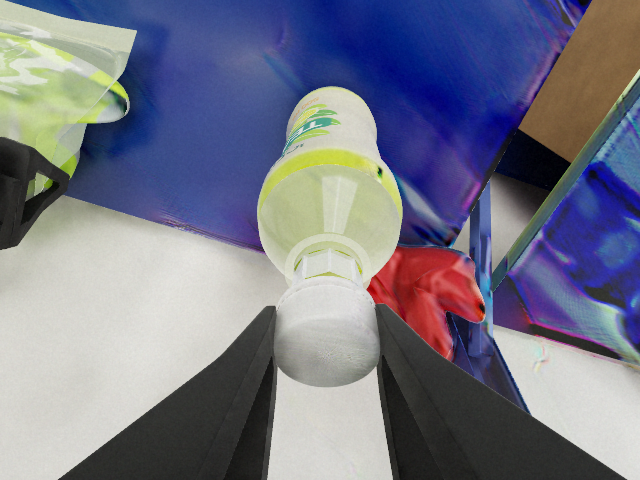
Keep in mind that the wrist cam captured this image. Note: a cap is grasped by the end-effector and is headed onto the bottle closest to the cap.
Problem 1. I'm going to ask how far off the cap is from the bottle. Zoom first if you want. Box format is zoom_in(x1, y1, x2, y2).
zoom_in(260, 270, 400, 410)
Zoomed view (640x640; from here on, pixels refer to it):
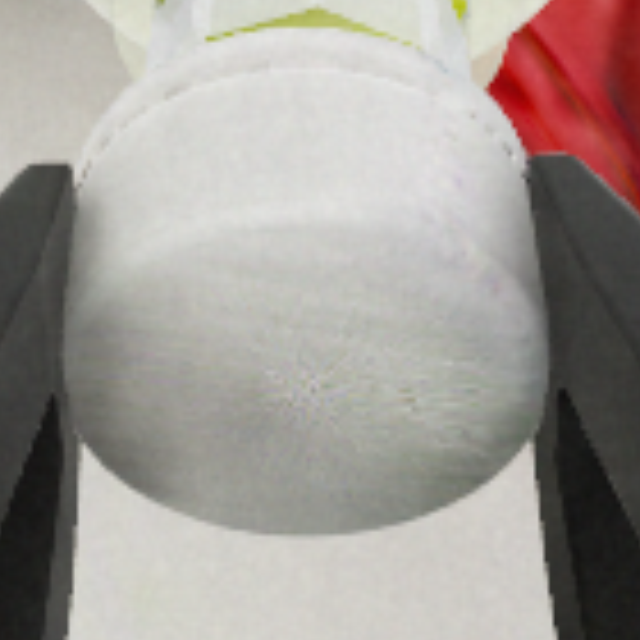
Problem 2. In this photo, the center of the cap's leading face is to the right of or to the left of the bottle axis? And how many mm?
0.5 mm left
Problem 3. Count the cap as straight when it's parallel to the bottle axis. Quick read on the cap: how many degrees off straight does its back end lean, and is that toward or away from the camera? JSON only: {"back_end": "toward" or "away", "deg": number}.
{"back_end": "away", "deg": 3}
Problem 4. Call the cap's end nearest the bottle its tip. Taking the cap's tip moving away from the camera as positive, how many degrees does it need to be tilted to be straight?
3°
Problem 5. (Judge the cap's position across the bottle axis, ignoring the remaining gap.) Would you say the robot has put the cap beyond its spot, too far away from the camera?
No
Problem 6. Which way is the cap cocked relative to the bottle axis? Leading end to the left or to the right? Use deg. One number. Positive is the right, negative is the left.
-1
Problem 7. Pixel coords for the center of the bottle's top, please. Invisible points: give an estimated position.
[310, 128]
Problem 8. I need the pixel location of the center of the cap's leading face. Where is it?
[303, 204]
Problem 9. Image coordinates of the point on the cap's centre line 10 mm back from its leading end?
[304, 317]
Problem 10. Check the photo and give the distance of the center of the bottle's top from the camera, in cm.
13.2 cm
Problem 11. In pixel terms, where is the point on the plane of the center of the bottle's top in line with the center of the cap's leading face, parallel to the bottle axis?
[303, 111]
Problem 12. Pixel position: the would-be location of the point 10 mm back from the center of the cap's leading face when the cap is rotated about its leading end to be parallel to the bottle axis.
[302, 312]
